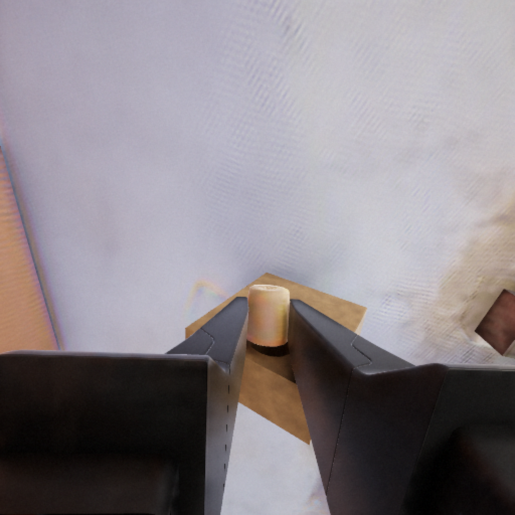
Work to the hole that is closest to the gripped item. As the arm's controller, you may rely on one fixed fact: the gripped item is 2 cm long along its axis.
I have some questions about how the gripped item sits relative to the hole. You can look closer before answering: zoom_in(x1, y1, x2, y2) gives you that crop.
zoom_in(200, 280, 320, 400)
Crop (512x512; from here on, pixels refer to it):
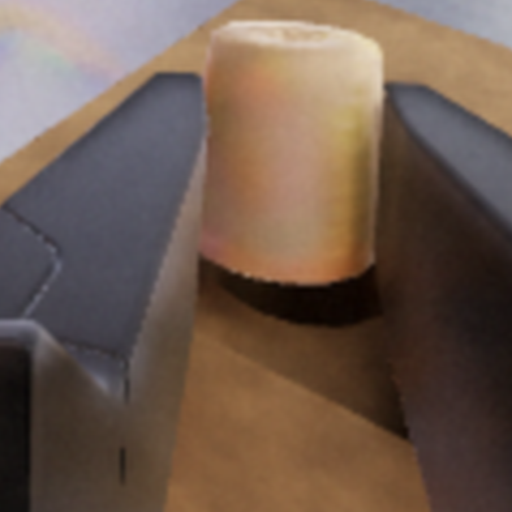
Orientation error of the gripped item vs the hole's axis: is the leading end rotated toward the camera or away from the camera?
Toward
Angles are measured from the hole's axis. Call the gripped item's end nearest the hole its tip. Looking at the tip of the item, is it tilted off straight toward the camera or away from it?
Toward
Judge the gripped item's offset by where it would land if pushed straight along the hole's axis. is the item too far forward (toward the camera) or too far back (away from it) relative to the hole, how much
too far forward, 2.9 mm
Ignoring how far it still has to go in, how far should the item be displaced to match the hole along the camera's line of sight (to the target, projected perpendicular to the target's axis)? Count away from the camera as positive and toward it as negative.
+2.9 mm
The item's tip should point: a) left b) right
a
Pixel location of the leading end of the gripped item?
(279, 252)
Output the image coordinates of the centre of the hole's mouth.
(297, 272)
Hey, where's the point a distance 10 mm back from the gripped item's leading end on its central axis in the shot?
(287, 143)
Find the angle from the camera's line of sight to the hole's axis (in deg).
50
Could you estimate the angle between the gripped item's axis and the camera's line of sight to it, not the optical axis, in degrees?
65
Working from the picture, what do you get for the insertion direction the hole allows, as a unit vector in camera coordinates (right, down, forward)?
[-0.09, 0.91, 0.40]
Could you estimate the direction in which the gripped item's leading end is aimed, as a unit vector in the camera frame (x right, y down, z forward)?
[-0.06, 0.98, 0.17]
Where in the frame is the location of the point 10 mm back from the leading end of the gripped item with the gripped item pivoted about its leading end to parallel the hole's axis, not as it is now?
(291, 157)
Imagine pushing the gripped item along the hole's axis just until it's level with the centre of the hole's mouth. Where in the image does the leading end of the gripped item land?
(274, 291)
